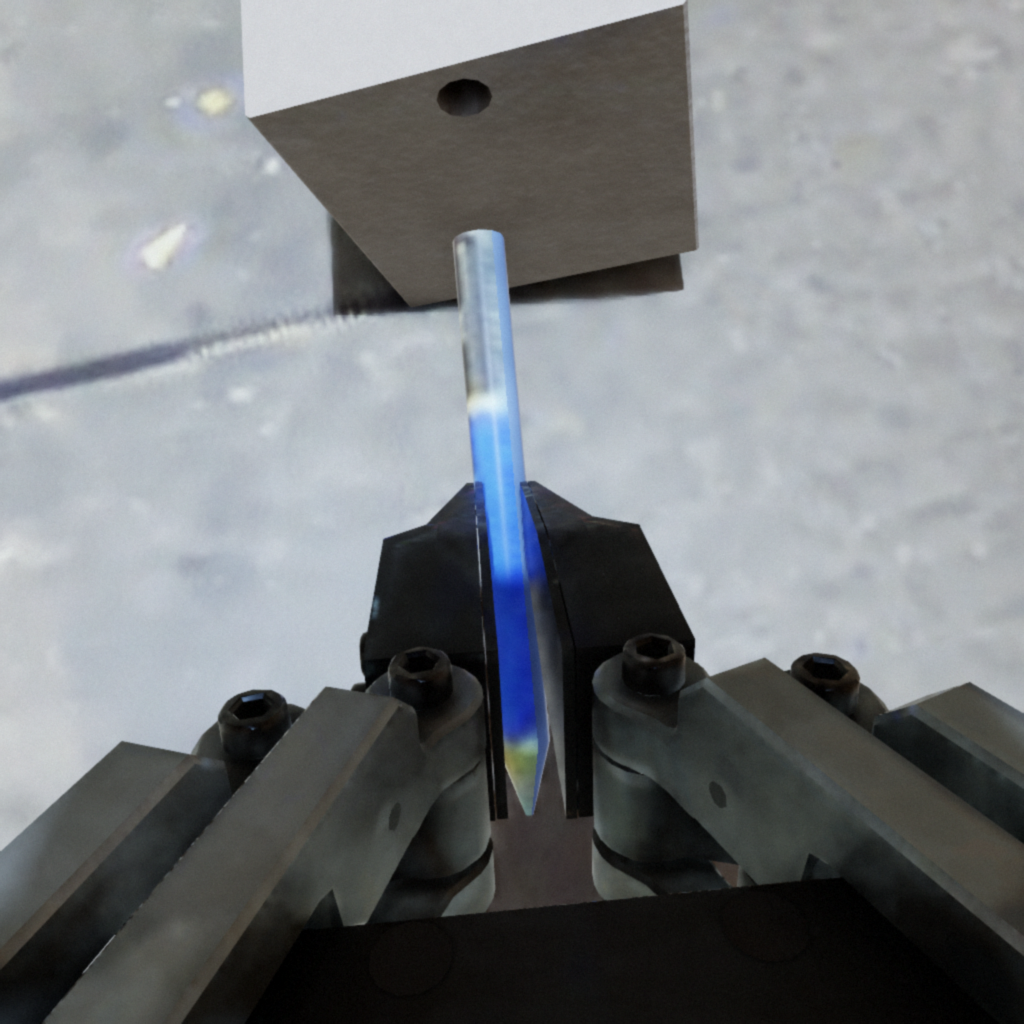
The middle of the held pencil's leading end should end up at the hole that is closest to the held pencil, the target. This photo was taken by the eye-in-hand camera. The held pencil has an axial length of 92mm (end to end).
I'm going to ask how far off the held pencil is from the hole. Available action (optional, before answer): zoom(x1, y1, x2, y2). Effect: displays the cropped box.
zoom(250, 0, 720, 470)
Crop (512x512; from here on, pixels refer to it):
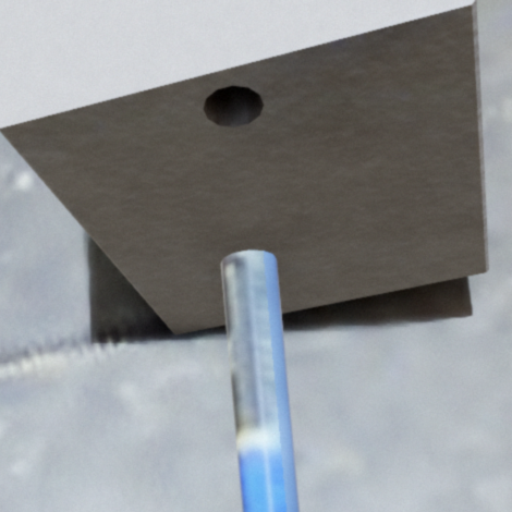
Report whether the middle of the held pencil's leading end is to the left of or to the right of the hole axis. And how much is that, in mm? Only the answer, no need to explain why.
0.0 mm
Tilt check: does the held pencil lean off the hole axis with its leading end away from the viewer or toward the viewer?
toward
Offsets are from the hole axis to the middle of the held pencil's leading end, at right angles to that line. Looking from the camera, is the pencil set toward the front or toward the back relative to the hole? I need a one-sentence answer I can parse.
It is set toward the back.
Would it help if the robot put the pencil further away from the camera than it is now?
No
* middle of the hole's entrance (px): [233, 107]
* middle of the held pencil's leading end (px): [248, 261]
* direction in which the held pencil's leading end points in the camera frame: [-0.09, -0.99, 0.07]
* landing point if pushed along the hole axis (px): [234, 114]
